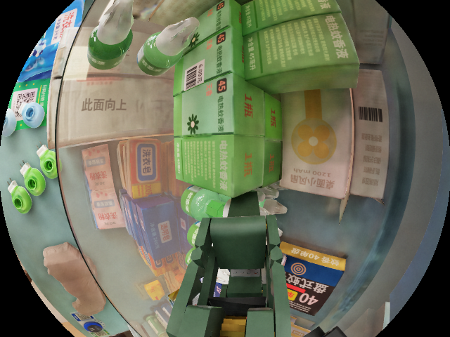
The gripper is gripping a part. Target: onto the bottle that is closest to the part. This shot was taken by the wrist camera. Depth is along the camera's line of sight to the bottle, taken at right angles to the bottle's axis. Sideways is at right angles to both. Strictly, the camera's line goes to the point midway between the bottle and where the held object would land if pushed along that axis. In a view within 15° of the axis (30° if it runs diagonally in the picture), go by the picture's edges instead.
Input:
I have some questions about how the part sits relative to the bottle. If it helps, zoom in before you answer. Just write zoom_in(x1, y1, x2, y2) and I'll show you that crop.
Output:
zoom_in(170, 160, 270, 260)
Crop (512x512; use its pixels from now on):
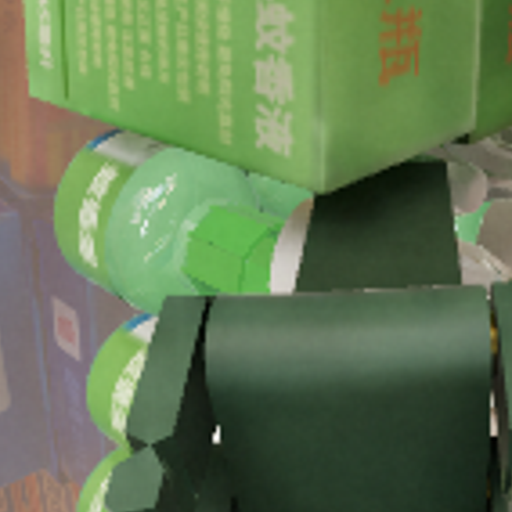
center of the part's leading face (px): (304, 263)
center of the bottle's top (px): (273, 272)
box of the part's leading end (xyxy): [268, 196, 335, 329]
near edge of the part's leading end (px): (273, 248)
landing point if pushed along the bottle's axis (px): (280, 254)
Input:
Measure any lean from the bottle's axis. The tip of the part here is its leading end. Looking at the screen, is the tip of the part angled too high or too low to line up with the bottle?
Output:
Too low
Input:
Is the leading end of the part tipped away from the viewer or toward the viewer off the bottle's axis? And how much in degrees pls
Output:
toward, 9 degrees
